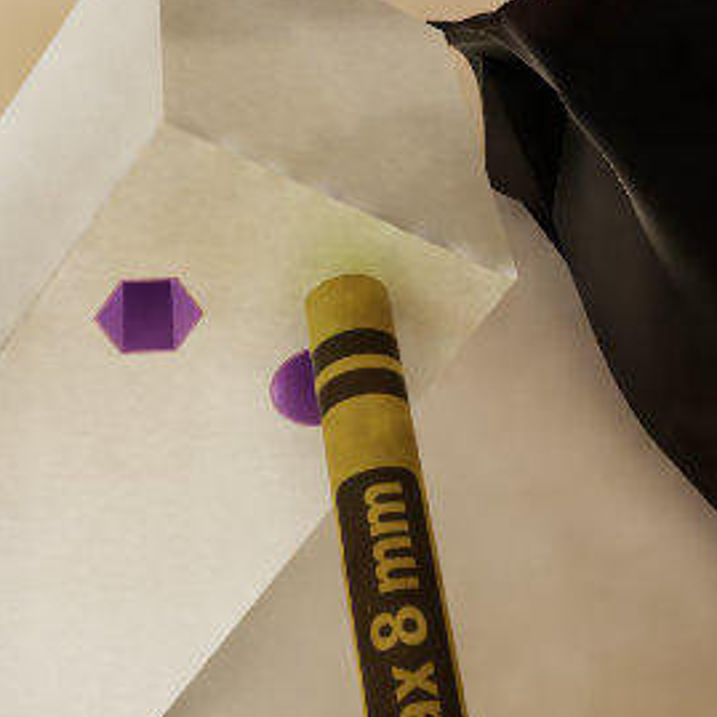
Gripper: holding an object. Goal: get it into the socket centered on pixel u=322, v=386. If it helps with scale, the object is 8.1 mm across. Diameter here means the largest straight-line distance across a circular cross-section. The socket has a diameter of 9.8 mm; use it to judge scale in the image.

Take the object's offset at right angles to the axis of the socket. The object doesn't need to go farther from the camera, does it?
Yes, it does.

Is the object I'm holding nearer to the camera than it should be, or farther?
It's nearer than it should be.

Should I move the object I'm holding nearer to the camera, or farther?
I should move it farther.

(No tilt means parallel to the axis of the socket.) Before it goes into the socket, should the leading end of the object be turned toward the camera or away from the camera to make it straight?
away

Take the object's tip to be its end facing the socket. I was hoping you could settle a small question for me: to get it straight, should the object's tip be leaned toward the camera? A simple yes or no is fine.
No

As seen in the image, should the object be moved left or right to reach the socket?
Left

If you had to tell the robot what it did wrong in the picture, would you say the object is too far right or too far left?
I'd say it's too far right.

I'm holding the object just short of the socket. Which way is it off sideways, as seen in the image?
Right.
